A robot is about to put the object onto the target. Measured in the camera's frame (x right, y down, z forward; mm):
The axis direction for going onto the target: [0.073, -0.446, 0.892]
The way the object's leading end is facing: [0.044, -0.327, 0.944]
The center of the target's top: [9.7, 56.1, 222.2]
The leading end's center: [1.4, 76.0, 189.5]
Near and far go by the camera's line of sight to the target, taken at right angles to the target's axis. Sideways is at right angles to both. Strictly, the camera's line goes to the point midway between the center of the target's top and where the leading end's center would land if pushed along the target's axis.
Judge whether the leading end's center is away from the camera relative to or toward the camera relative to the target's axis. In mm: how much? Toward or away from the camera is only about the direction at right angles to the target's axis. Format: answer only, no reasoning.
3.4 mm away
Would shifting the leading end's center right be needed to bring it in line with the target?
yes
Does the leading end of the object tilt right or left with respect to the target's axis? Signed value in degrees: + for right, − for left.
-1
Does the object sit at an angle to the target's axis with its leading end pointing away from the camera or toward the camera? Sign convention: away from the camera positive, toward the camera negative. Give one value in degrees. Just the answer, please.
7
